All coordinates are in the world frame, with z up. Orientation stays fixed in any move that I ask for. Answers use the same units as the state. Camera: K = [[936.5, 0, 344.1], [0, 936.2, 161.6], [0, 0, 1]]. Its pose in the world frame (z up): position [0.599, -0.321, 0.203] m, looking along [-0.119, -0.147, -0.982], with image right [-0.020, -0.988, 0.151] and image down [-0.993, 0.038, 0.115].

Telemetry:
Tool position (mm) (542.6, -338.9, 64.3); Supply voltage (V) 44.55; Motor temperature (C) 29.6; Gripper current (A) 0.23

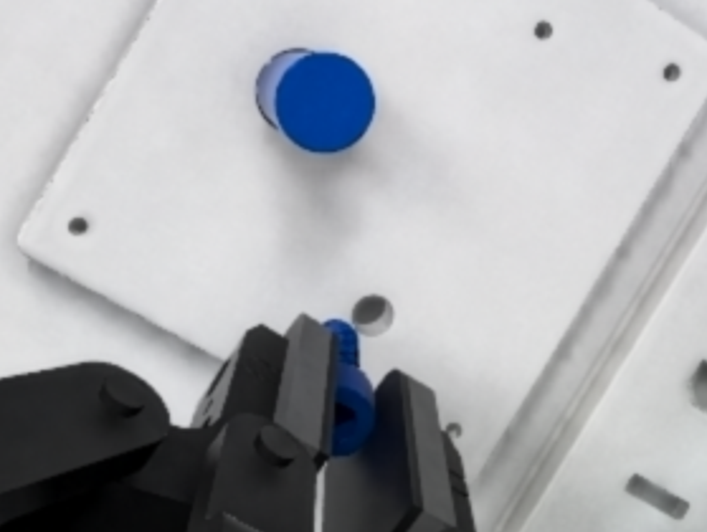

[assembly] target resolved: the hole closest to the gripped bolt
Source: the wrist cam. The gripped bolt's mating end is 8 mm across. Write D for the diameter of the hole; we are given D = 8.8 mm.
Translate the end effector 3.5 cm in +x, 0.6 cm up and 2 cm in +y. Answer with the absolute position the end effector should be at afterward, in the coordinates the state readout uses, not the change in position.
(577.6, -318.9, 70.3)
